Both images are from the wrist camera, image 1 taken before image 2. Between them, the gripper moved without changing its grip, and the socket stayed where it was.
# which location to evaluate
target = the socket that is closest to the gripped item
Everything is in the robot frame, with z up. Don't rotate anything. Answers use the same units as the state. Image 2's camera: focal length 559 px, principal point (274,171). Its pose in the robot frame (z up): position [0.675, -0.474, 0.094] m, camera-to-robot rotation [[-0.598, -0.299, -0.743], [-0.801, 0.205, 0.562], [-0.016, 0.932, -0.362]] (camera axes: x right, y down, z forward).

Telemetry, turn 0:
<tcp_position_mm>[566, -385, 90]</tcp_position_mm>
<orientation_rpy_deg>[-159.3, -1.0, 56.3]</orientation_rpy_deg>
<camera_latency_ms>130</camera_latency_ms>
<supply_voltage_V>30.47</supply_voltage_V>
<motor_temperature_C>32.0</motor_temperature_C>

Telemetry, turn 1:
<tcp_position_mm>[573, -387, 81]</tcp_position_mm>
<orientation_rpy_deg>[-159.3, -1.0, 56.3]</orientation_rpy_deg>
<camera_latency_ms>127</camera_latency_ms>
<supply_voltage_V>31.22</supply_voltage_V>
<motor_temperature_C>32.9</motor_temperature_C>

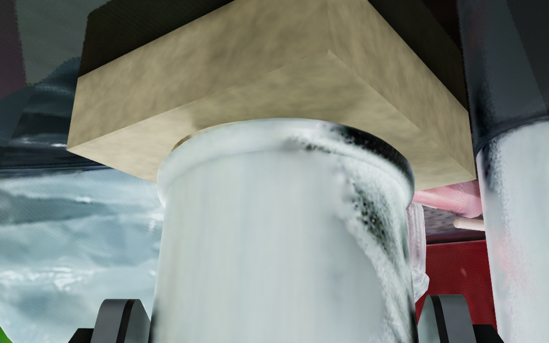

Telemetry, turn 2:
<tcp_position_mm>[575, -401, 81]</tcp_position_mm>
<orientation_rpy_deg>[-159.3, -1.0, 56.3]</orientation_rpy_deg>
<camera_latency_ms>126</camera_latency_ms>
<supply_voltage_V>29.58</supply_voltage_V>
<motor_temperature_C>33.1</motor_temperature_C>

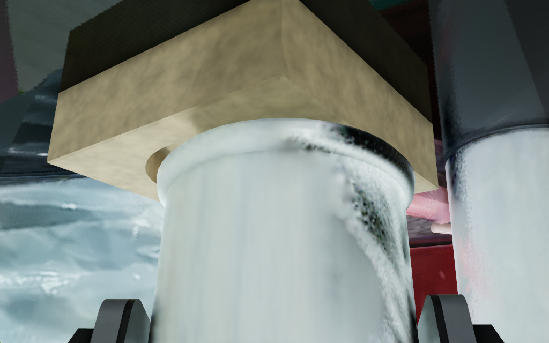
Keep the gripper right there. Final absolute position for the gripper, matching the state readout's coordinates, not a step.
[575, -401, 81]

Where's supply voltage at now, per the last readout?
29.58 V
